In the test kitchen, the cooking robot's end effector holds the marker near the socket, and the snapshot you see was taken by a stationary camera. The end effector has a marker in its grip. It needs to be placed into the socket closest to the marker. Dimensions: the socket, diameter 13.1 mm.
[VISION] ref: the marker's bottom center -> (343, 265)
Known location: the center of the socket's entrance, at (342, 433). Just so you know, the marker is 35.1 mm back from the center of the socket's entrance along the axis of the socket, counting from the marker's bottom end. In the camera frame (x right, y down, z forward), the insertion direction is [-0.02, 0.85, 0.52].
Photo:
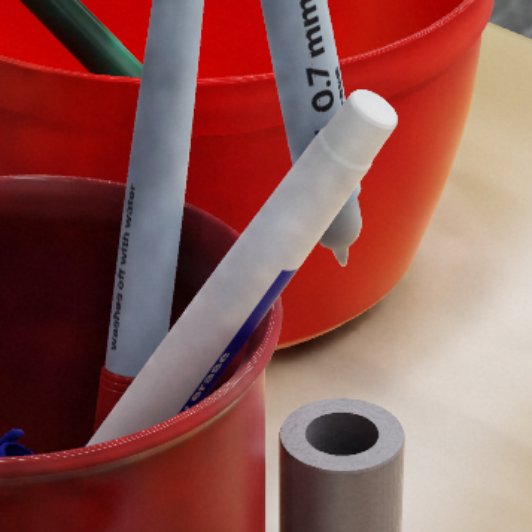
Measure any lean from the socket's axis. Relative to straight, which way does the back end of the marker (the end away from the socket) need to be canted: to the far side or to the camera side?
Far side
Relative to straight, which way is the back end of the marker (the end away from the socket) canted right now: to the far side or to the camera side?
Camera side
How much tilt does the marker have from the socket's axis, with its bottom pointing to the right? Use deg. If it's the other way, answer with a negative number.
10
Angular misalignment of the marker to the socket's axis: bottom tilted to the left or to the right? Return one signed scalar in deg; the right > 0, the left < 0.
10
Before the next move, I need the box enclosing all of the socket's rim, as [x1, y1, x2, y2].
[305, 412, 378, 455]
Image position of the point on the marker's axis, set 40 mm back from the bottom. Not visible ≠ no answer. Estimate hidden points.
(305, 63)
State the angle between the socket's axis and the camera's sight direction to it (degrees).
54°
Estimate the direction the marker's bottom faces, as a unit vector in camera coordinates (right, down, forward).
[0.15, 0.81, 0.57]
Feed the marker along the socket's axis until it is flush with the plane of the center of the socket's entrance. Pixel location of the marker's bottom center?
(340, 433)
